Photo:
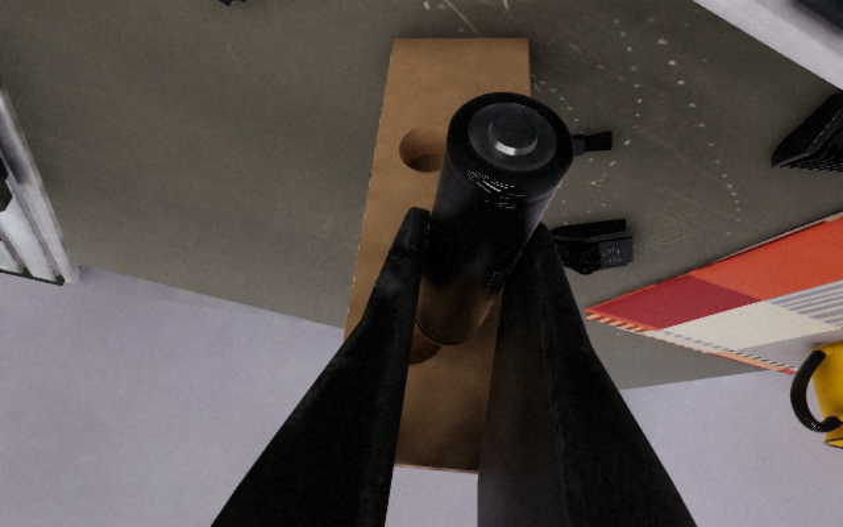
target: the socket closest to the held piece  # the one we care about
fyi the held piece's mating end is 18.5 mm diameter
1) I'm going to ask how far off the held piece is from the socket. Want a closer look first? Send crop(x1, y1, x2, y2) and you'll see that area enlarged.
crop(280, 120, 560, 400)
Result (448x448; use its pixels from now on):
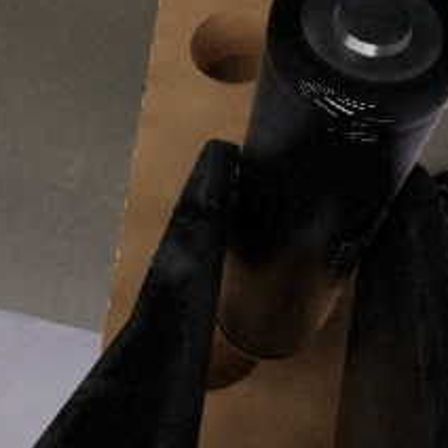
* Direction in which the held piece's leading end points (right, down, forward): [-0.09, 0.47, 0.88]
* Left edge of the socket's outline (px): (150, 344)
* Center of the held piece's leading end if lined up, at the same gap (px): (204, 323)
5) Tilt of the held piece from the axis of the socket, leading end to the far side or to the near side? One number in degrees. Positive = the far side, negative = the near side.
0
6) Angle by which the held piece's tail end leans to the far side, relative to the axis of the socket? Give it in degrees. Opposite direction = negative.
0
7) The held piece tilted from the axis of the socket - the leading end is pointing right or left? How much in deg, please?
10° left
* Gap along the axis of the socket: 5 mm
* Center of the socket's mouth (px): (207, 333)
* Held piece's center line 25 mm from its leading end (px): (292, 242)
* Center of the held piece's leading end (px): (266, 310)
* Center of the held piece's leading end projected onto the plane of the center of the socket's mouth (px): (267, 319)
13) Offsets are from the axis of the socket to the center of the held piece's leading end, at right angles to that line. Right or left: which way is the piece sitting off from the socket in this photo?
right
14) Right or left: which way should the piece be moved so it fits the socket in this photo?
left
